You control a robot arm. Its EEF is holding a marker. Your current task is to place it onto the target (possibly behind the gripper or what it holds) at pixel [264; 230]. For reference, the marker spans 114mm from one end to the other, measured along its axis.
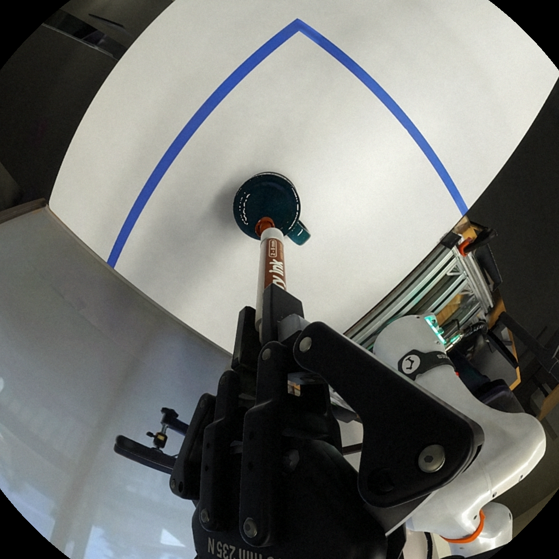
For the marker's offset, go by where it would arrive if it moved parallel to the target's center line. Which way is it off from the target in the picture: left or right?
Right

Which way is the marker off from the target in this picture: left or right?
right

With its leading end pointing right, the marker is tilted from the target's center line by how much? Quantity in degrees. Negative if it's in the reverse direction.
0
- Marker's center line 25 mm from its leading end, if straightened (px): [271, 246]
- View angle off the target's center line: 14°
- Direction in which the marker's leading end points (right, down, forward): [-0.02, -0.62, 0.78]
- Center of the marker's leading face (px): [272, 237]

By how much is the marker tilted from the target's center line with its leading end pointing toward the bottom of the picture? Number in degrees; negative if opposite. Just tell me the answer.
-13

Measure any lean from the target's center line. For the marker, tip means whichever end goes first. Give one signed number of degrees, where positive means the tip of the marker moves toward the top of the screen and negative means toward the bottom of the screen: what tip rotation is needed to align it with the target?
-13
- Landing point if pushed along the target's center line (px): [272, 230]
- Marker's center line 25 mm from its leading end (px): [272, 254]
